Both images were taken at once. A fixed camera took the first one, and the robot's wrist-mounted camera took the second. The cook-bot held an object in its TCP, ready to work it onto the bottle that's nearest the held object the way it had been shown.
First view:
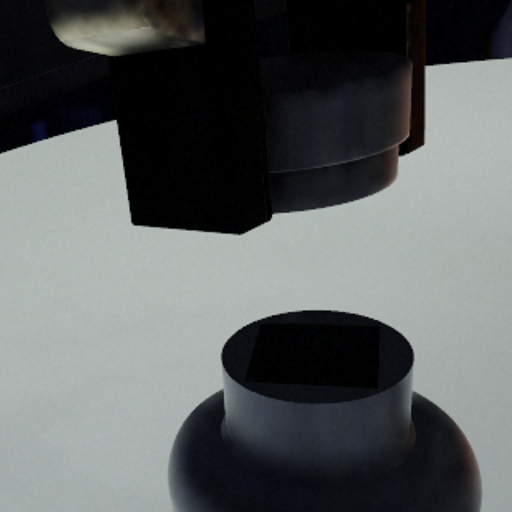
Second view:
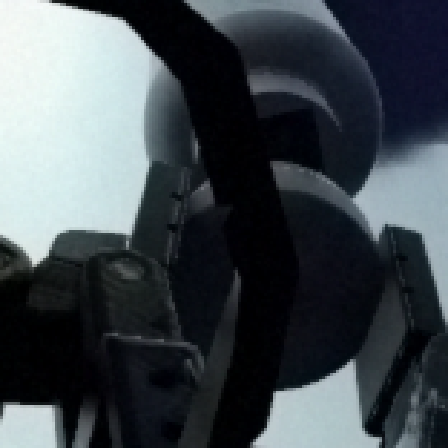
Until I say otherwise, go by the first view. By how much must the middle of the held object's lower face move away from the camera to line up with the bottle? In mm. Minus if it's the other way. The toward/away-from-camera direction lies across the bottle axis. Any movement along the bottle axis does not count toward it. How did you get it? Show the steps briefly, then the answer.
The first view: leading end at [277, 180], bottle at [314, 352]
The second view: leading end at [268, 253], bottle at [272, 164]
Let g be the gap along the axis, d the offset away from the first view's camera, and s the offset to the right in the first view
s ≈ -5.3 mm
In the first view it looks 28.4 mm out along the axis: 0.86 g + 0.51 d + 0.01 s = 28.4
In the second view it looks -4.6 mm across the axis (right is positive): -1.0 d - 0.07 s = -4.6
Solving: g = 30.1 mm, d = 5.0 mm
Answer: -5.0

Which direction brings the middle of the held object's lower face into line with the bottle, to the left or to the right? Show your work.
Leading end at [277, 180], bottle at [314, 352]
Gap along the axis ≈ 30.1 mm
Pushed straight on, it lands at [282, 338]
Its miss has a component of 31.2 px to the left
Scale that way ≈ 5.86 px/mm
Offset = 31.2 / 5.86 = 5.3 mm
Answer: Right

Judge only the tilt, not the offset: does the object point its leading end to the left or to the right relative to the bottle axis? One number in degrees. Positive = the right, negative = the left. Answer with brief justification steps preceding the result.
Leading end at [277, 180]
10 mm back along its center line: [275, 118]
If it were straight, that would be at [275, 119]
The difference has a component of 0.0 px to the left
At about 6.57 px/mm, that's 0.0 / 6.57 = 0.0 mm
Its tail end leans asin(0.0 / 10) = 0° that way
Answer: 0

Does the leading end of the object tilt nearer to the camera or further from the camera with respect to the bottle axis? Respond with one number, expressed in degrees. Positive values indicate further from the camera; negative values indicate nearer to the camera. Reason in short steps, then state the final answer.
If it were straight, the object would be seen about 71° from end-on
It's seen about 75° from end-on
Its tail end leans 75 - 71 = 4° further from the camera, so its leading end points nearer to the camera
Answer: -4
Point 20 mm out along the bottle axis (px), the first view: [313, 247]
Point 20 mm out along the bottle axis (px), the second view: [281, 199]
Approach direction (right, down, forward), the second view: [-0.10, -0.41, 0.90]
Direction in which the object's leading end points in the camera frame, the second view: [-0.04, -0.43, 0.90]
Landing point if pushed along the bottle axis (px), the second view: [257, 194]

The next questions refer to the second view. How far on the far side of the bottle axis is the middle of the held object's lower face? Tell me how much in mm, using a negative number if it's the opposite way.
5.8

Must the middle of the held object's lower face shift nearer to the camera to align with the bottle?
Yes
